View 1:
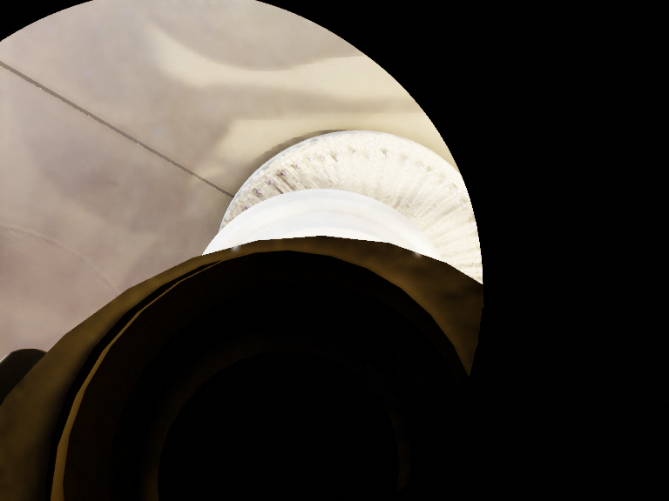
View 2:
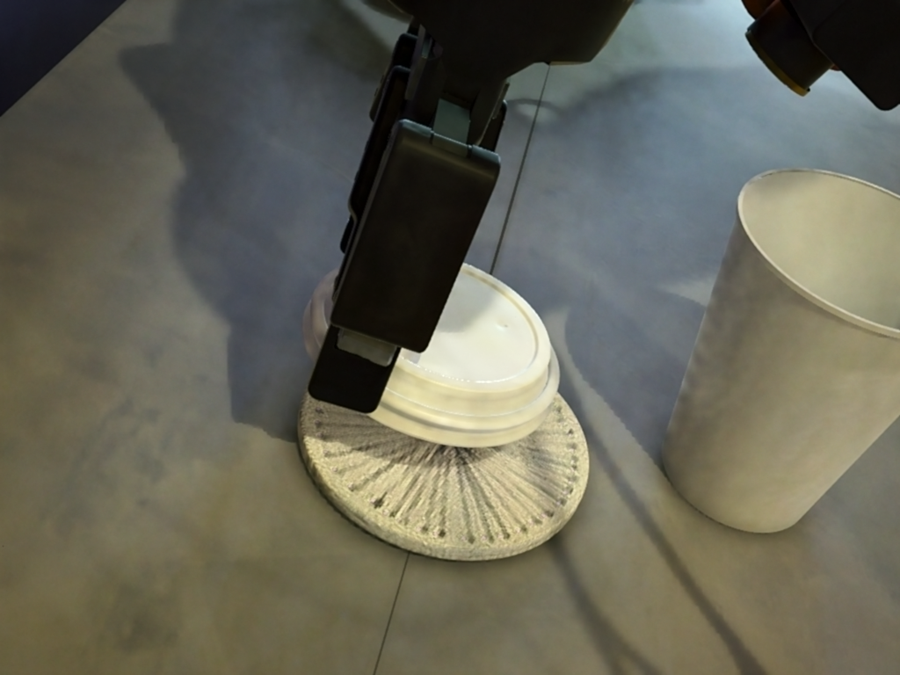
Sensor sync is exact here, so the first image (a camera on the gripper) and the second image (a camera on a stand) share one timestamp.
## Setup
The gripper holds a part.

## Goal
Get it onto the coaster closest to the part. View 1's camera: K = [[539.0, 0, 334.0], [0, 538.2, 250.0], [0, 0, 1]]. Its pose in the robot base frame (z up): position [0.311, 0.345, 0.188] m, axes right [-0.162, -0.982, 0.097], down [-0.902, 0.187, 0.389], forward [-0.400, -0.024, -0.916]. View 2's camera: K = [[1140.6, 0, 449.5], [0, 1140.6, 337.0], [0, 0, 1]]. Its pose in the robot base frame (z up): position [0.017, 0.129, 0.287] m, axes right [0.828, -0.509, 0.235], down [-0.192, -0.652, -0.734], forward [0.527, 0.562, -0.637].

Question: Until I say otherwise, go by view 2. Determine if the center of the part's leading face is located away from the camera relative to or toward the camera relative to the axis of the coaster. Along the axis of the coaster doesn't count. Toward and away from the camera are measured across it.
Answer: away
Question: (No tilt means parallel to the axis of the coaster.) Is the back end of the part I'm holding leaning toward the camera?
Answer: No.
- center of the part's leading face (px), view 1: (321, 323)
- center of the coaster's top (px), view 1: (355, 274)
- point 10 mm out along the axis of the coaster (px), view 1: (359, 286)
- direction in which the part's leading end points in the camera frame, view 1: [-0.05, -0.27, 0.96]
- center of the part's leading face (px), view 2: (430, 354)
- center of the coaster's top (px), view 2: (447, 428)
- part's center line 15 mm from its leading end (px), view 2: (444, 320)
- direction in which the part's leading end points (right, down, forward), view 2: [-0.33, 0.77, 0.55]
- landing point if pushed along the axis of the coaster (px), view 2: (416, 401)
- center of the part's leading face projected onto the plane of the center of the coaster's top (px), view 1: (317, 291)
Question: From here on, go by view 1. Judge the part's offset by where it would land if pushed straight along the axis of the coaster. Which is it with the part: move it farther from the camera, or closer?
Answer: Move it closer to the camera, 3.6 mm.
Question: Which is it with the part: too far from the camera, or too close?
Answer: Too far from the camera, 3.6 mm.
